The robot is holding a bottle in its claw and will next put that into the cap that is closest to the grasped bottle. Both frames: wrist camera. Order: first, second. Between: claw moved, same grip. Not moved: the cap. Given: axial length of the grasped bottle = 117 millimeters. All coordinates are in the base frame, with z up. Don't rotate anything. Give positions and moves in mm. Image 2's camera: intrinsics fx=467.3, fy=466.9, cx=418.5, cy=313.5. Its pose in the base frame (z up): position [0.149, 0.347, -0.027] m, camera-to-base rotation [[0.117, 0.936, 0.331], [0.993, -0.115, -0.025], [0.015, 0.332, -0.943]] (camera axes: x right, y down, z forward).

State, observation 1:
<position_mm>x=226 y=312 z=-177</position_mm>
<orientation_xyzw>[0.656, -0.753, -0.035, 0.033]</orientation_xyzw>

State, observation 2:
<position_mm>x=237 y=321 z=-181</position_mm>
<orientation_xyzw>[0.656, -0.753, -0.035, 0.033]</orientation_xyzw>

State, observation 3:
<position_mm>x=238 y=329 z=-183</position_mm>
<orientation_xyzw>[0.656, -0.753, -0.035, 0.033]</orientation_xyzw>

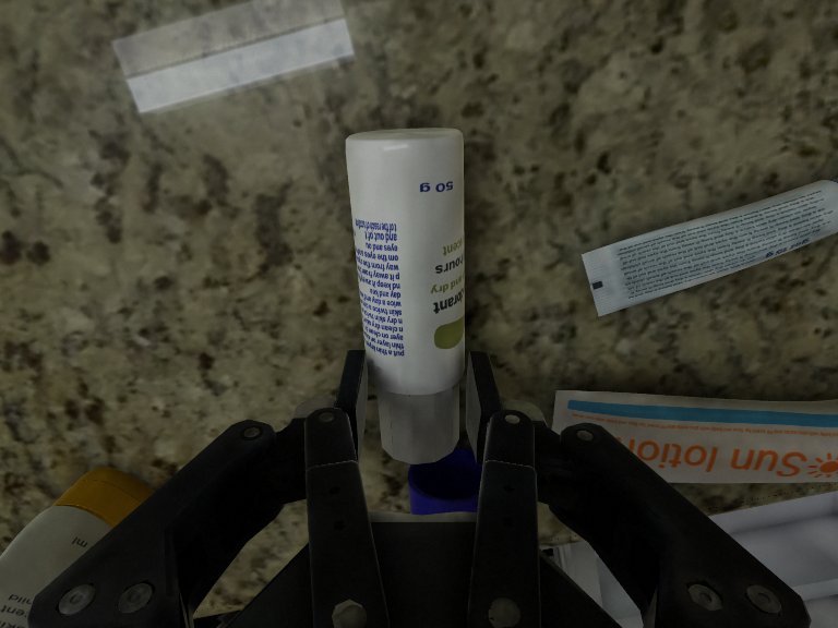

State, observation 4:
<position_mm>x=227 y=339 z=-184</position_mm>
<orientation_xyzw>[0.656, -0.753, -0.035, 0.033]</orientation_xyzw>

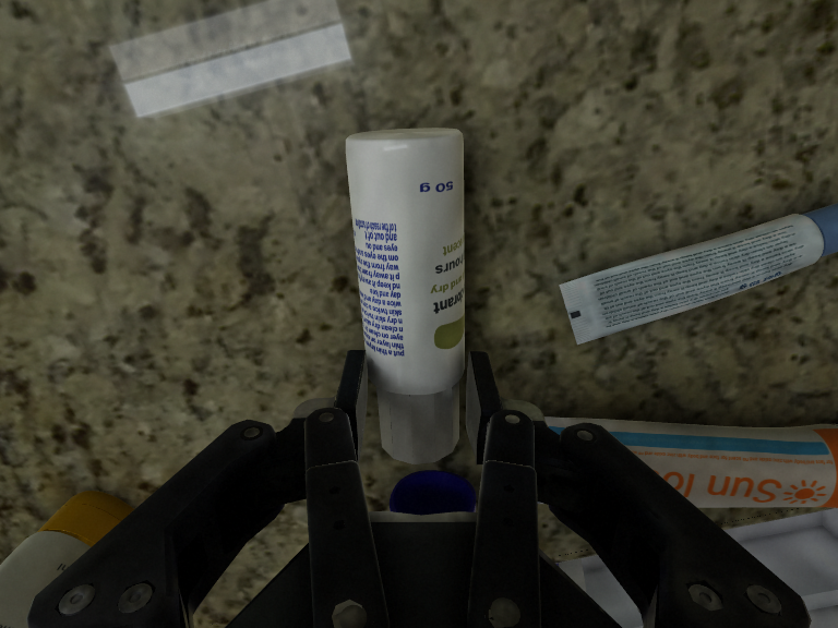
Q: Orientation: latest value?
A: [0.656, -0.753, -0.035, 0.033]

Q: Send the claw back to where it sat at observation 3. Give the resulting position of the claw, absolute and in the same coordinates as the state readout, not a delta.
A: x=238 y=329 z=-183
